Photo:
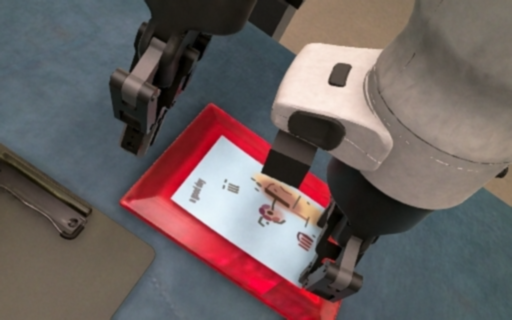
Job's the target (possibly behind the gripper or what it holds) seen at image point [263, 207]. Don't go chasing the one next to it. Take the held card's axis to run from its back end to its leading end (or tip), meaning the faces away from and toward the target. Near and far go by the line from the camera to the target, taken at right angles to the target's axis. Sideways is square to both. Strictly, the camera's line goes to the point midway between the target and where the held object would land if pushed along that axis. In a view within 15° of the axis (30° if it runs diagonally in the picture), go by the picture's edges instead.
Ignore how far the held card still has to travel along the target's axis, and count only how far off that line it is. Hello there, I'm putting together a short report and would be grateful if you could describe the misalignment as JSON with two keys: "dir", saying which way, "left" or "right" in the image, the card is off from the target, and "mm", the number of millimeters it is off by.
{"dir": "right", "mm": 13.7}
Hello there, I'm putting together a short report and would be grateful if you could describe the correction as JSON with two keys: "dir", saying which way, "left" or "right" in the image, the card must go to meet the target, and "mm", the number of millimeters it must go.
{"dir": "left", "mm": 13.7}
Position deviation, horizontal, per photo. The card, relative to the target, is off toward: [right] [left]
Right
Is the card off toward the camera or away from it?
toward
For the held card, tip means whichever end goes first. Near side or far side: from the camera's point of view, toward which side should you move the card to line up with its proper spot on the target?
Far side
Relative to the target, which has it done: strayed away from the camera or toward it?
toward
